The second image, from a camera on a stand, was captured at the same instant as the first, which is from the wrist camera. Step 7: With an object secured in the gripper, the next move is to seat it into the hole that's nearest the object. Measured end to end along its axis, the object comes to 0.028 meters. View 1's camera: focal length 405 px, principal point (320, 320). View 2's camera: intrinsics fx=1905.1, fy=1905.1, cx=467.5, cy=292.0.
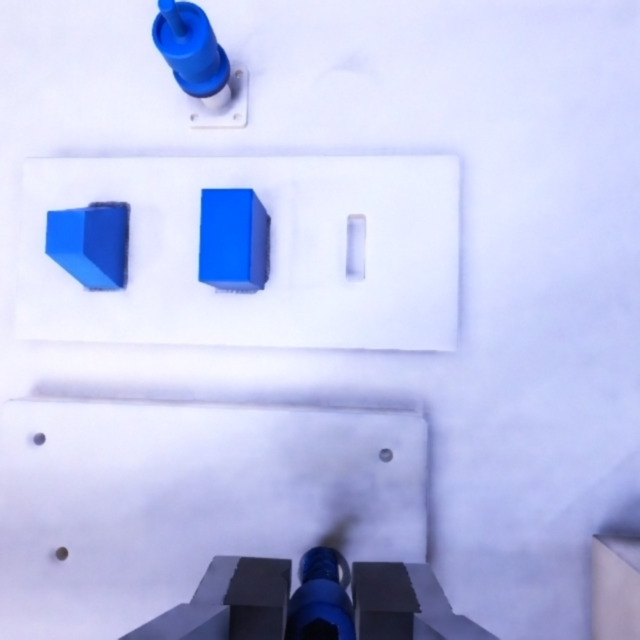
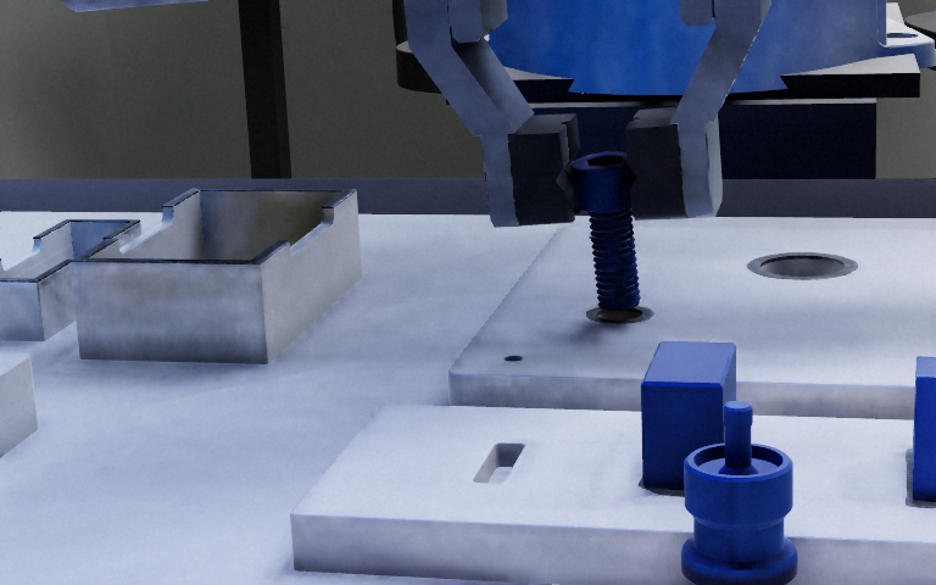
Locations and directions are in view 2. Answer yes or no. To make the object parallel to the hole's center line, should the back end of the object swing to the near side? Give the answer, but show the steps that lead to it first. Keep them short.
If it were straight, the object would be seen about 74° from end-on
It's seen about 70° from end-on
Its back end leans 74 - 70 = 4° to the near side, so its leading end points to the far side
Answer: No
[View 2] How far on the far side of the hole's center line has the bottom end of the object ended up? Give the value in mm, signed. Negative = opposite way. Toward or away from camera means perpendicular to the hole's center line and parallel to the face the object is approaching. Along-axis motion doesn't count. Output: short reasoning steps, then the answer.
View 2: leading end at (619, 304), hole at (619, 313)
View 1: leading end at (321, 563), hole at (324, 573)
Let g be the gap along the axis, d the offset away from view 2's camera, and s the offset to the right in view 2
s ≈ 0.1 mm
In view 2 it looks 1.8 mm out along the axis: 0.96 g + 0.27 d = 1.8
In view 1 it looks -1.9 mm out along the axis: 0.49 g + 0.84 d + 0.21 s = -1.9
Solving: g = 3.0 mm, d = -4.0 mm
Answer: -4.0
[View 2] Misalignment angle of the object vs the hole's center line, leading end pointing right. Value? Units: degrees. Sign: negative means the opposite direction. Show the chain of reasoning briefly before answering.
Leading end at (619, 304)
20 mm back along its center line: (608, 202)
If it were straight, that would be at (616, 199)
The difference has a component of 8.0 px left
At about 5.45 px/mm, that's 8.0 / 5.45 = 1.5 mm
Its back end leans asin(1.5 / 20) = 4° that way, so its leading end points right
Answer: 4
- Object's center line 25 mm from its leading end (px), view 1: (320, 629)
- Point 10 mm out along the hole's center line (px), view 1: (321, 600)
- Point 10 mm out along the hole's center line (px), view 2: (618, 262)
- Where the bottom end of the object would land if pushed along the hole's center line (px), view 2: (619, 319)
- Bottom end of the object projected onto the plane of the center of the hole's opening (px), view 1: (321, 557)
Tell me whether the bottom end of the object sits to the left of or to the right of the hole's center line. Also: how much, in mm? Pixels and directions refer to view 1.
Left, 1.1 mm
